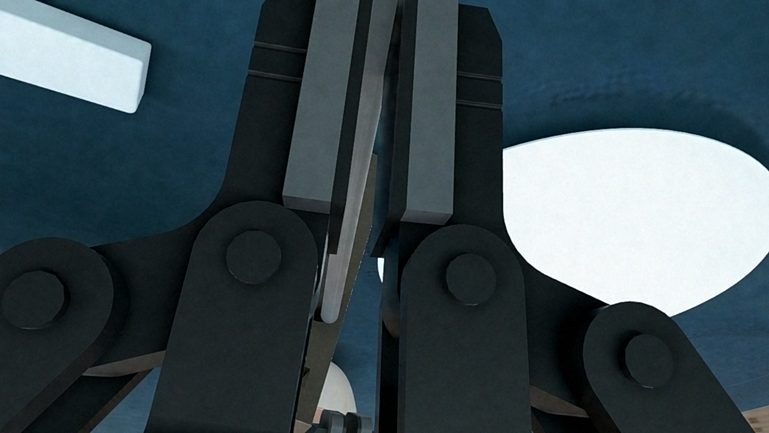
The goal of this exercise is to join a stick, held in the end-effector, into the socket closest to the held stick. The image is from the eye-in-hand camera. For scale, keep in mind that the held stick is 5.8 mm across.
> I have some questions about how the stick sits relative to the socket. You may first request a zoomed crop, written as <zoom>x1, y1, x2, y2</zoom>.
<zoom>300, 270, 420, 390</zoom>
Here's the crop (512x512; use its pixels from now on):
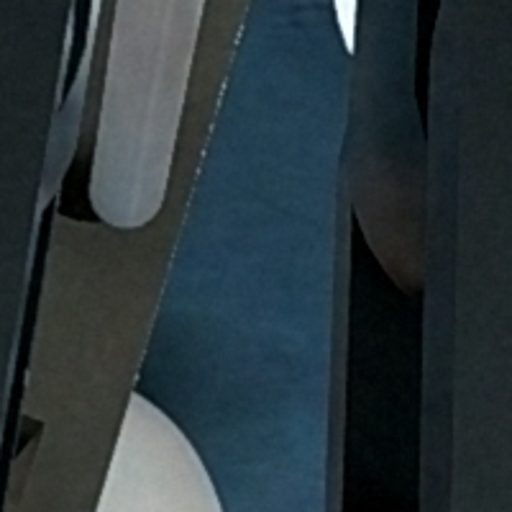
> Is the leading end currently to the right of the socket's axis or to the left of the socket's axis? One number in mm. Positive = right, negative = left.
1.4
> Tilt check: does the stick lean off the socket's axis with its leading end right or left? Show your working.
Leading end at (126, 196)
20 mm back along its center line: (143, 94)
If it were straight, that would be at (207, 86)
The difference has a component of 61.3 px left
At about 13.21 px/mm, that's 61.3 / 13.21 = 4.6 mm
Its tail end leans asin(4.6 / 20) = 13° that way, so its leading end points right
Final answer: right
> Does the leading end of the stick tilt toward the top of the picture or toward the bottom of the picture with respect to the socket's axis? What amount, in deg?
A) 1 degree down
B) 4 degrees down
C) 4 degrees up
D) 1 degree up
C
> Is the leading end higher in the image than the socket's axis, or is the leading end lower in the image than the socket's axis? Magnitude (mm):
lower, 5.9 mm
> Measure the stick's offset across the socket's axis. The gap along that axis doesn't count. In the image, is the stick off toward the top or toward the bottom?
Bottom
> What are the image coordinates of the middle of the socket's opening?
(85, 168)
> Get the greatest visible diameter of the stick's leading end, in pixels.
74 px
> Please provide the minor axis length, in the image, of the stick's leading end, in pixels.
69 px
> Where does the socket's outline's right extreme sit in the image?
(141, 177)
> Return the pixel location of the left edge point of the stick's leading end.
(89, 193)
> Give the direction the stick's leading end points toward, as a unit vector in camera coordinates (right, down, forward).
[-0.15, 0.53, 0.83]
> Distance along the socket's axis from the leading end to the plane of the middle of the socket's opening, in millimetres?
8.0 mm
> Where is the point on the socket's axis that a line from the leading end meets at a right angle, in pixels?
(113, 127)
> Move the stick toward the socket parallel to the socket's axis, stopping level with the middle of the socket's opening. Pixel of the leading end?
(97, 235)
